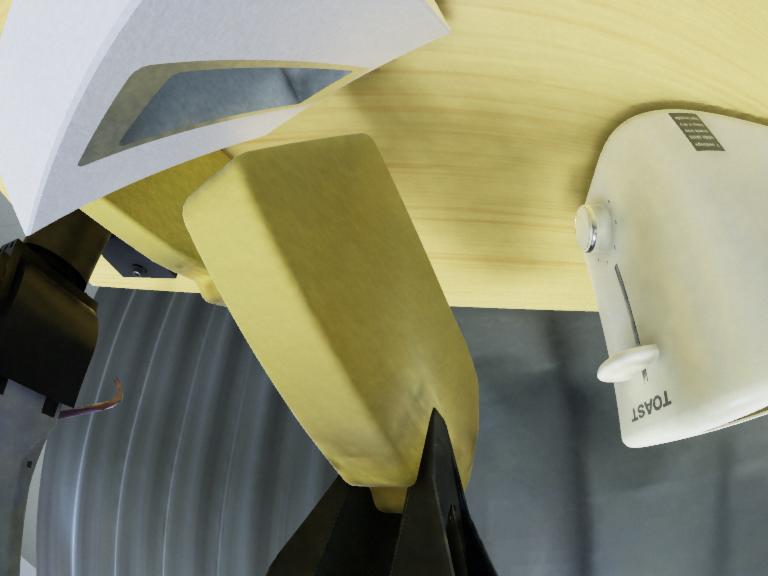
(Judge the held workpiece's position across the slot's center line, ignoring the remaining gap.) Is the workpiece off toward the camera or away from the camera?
away from the camera

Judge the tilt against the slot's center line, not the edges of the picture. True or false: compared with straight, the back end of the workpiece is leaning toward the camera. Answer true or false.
true

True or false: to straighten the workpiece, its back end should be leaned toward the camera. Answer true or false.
false

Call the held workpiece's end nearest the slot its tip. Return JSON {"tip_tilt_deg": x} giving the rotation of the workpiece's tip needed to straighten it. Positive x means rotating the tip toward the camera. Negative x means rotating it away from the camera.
{"tip_tilt_deg": 5}
